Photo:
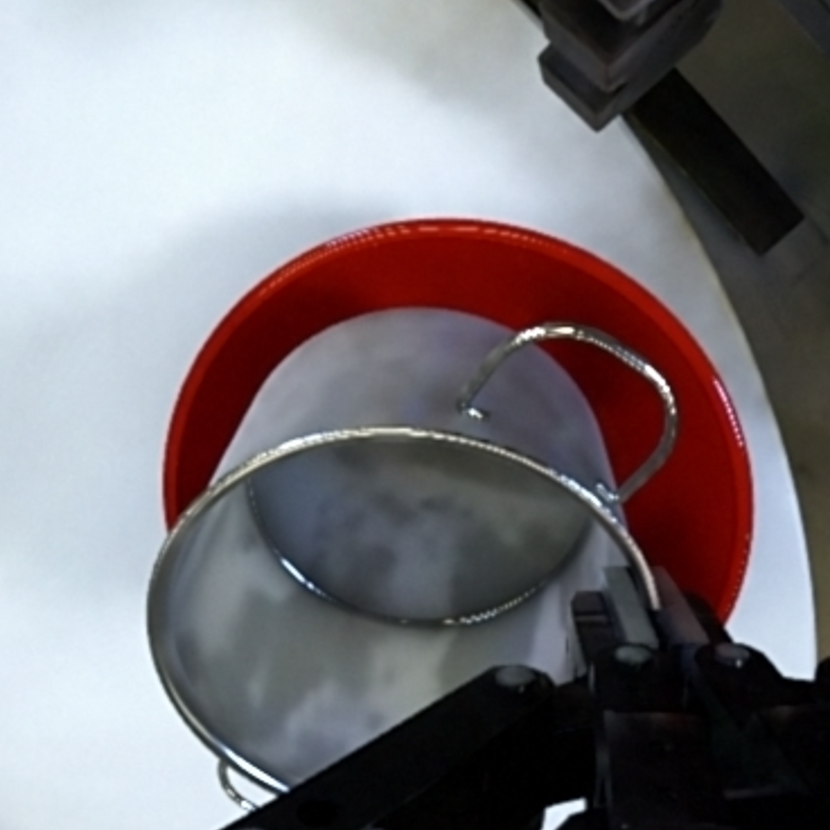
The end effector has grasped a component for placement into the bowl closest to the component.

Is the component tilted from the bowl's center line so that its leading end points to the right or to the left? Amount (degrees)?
8° left
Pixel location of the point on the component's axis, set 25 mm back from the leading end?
(415,537)
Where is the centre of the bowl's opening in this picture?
(446,533)
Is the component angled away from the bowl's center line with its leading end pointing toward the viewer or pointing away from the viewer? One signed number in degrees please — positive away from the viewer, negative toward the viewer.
-7
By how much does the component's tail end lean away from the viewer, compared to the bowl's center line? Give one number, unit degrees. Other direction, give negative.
7
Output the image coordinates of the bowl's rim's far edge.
(363,746)
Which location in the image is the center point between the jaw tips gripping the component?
(624,610)
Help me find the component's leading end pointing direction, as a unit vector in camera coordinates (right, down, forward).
[0.01, -0.52, 0.86]
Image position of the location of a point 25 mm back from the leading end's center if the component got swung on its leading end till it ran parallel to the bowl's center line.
(403,519)
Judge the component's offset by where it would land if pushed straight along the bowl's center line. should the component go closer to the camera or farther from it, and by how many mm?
farther from the camera, 15.2 mm
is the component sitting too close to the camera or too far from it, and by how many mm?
too close to the camera, 15.2 mm
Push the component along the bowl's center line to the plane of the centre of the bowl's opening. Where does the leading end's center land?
(427,468)
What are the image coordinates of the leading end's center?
(421,481)
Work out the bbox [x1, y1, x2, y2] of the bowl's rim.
[175, 239, 737, 764]
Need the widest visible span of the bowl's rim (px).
565
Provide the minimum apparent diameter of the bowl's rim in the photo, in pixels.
519
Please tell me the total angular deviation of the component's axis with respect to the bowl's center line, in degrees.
11
